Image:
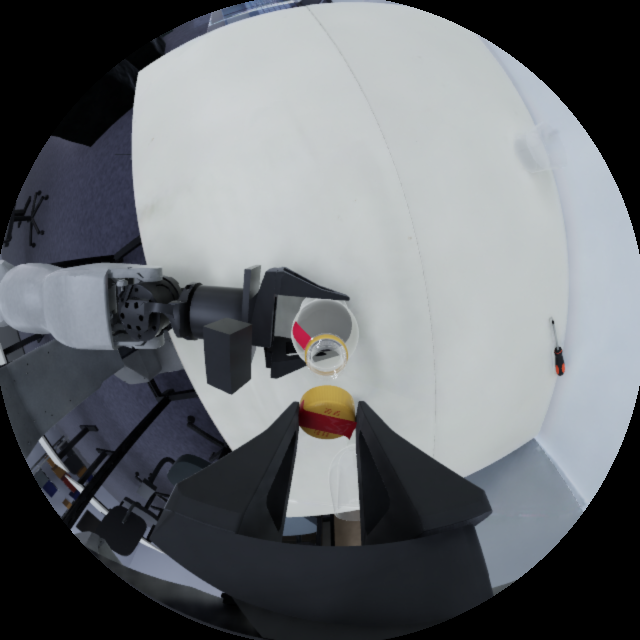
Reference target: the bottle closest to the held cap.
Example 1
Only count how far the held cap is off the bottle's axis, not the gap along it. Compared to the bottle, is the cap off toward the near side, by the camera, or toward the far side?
Toward the far side, 8 mm.

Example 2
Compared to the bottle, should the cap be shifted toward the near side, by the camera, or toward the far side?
Toward the near side, 8 mm.

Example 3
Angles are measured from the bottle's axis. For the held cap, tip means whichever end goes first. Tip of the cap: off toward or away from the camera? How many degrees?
Toward, 5.5°
